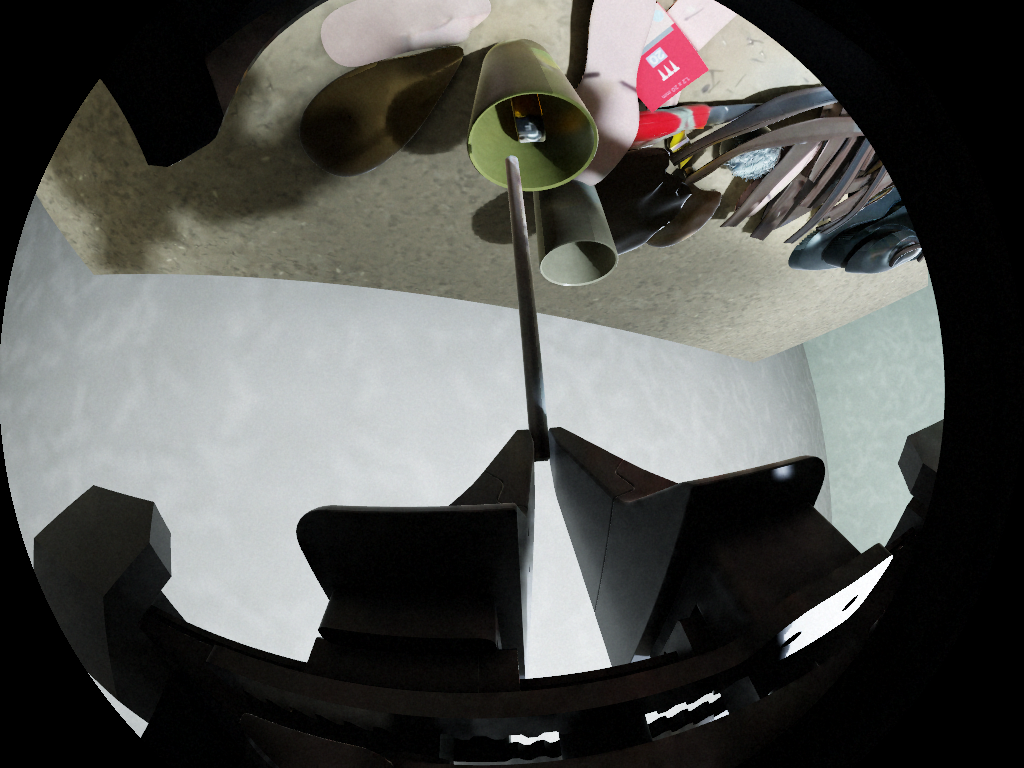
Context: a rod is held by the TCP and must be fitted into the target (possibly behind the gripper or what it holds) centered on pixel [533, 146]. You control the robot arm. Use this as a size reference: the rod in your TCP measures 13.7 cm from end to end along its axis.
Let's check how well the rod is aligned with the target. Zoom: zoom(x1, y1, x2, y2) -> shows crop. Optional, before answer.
zoom(370, 0, 720, 350)
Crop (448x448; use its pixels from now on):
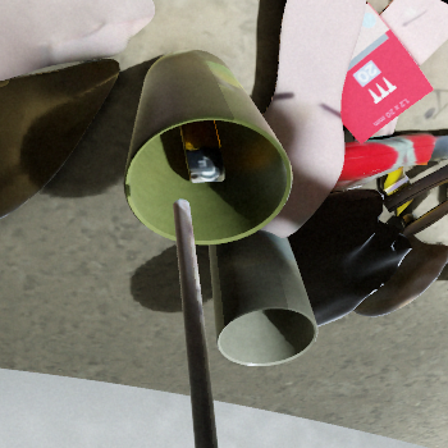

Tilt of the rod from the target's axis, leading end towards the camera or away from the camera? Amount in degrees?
1 deg towards

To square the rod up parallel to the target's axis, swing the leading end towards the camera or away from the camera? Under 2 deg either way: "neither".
neither

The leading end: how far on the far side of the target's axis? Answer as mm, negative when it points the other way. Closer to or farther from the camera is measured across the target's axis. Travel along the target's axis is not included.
-13.9

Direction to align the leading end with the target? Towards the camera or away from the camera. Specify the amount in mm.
13.9 mm away
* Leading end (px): [180, 203]
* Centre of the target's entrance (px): [209, 187]
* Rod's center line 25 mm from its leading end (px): [185, 246]
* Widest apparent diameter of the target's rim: 160 px
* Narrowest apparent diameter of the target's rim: 121 px
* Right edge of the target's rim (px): [288, 181]
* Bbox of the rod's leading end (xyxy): [172, 197, 189, 209]
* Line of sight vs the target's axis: 35 deg
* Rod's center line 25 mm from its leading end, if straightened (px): [185, 245]
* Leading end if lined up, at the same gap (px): [216, 226]
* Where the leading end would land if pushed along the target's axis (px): [176, 165]
